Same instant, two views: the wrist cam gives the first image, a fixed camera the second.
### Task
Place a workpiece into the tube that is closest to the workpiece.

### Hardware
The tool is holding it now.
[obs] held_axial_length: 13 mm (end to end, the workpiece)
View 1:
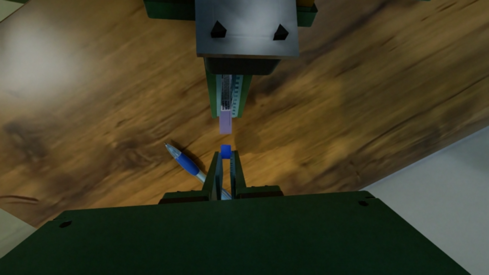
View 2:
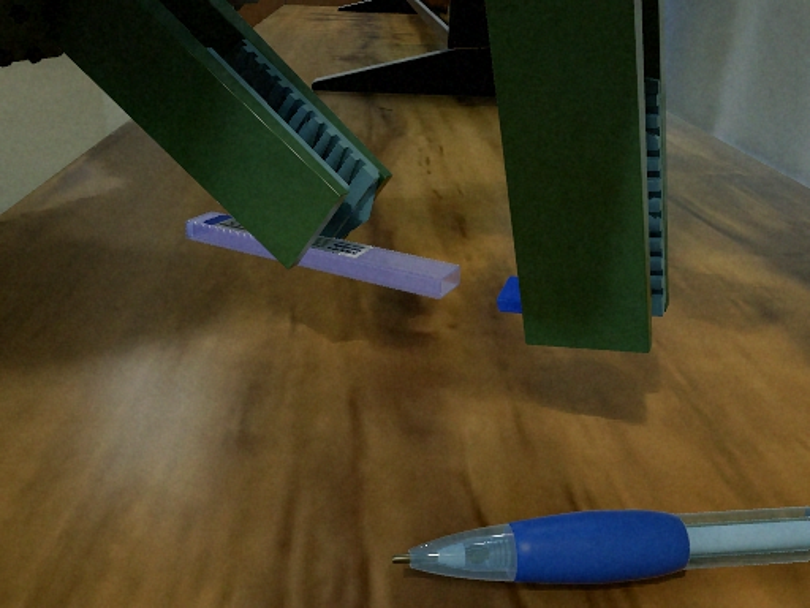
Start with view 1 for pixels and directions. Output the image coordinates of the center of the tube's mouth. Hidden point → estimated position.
(225, 133)
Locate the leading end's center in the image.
(225, 145)
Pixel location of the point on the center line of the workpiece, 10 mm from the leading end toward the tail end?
(226, 155)
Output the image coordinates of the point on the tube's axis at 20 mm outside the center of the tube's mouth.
(225, 152)
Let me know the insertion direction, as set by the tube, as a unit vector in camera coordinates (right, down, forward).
[0.04, -0.90, -0.44]
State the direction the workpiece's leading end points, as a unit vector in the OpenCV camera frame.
[-0.02, -0.95, -0.31]
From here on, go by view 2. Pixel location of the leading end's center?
(503, 293)
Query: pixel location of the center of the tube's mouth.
(450, 282)
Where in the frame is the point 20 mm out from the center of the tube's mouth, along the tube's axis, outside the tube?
(537, 302)
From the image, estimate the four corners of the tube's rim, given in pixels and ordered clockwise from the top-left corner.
(441, 280), (460, 267), (458, 283), (440, 297)
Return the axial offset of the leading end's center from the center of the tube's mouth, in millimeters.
12.5
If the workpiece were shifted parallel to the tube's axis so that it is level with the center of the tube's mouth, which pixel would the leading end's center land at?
(450, 281)
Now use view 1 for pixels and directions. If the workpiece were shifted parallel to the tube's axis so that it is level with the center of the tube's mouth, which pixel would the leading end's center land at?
(225, 133)
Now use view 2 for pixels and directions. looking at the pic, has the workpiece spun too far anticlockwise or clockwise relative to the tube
anticlockwise
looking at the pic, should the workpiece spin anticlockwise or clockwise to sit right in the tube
clockwise
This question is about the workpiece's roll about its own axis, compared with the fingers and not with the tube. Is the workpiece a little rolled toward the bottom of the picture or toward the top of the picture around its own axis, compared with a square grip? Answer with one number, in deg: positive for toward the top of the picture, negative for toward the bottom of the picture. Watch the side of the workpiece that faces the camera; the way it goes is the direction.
-10.2
